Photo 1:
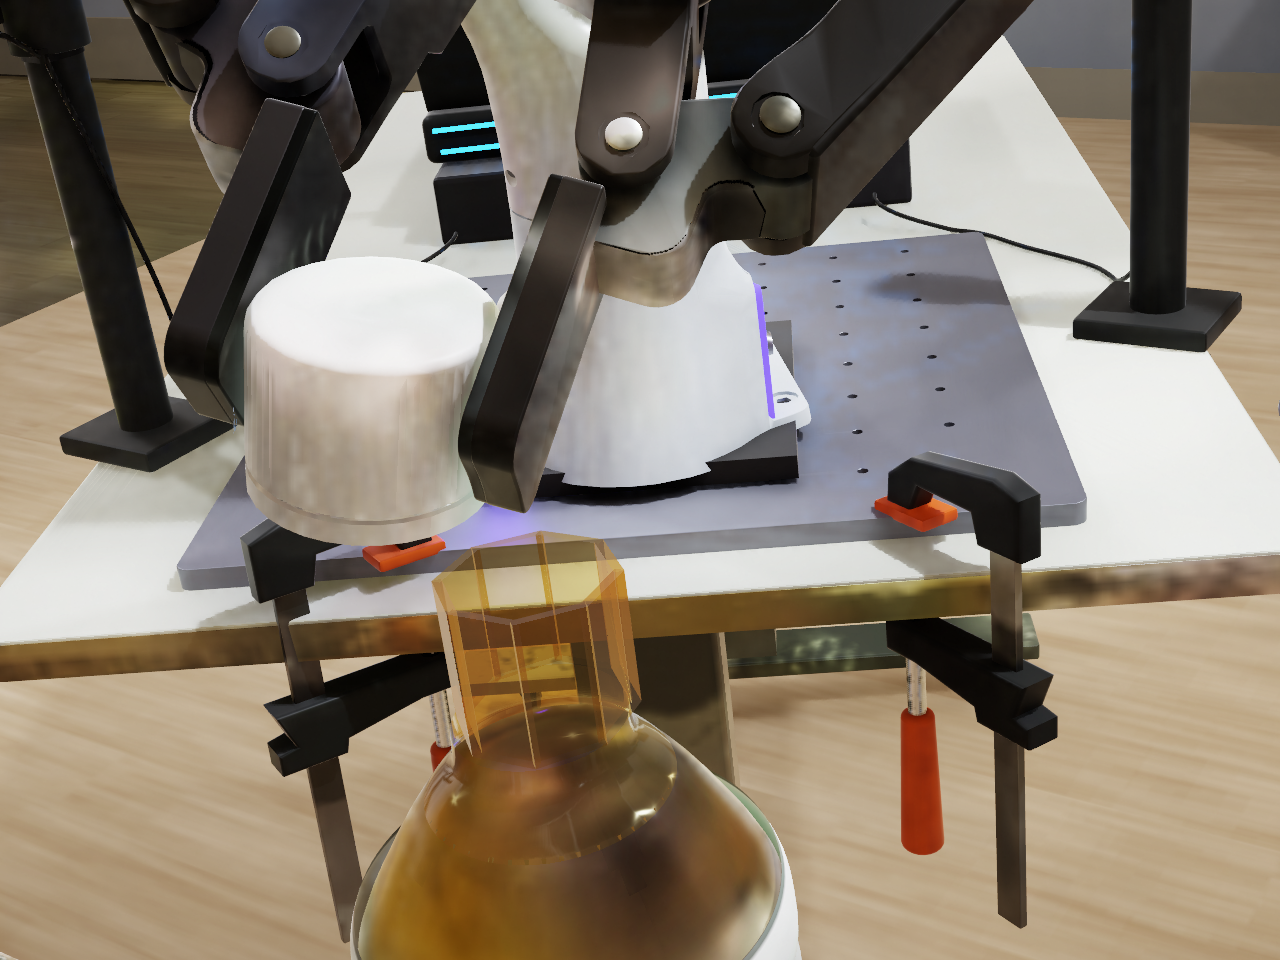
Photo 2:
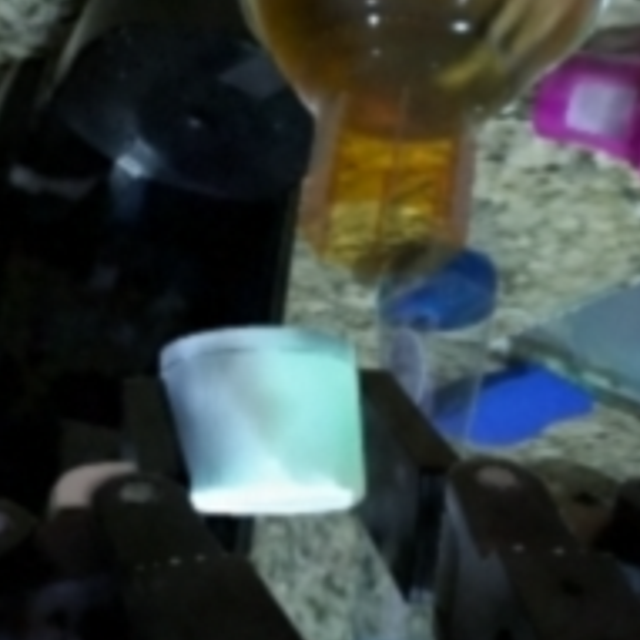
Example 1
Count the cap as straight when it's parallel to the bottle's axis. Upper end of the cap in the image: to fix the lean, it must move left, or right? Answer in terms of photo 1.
left
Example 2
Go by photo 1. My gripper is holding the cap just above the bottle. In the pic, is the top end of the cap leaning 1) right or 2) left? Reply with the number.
1
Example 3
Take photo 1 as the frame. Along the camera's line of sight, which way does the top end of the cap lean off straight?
Toward the camera
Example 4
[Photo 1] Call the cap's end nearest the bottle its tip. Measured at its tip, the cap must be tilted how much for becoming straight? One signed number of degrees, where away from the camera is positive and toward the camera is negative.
-11°
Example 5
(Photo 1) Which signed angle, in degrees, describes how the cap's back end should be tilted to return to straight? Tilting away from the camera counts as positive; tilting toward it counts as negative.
+11°
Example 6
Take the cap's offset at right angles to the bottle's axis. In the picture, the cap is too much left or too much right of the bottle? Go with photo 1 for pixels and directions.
Too much left
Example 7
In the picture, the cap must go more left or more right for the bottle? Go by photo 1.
More right
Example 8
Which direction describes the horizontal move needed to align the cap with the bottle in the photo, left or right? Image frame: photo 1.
Right
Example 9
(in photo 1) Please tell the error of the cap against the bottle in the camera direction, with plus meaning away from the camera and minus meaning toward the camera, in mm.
-3.6 mm
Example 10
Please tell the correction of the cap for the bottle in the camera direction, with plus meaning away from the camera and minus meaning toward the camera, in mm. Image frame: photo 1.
+3.6 mm
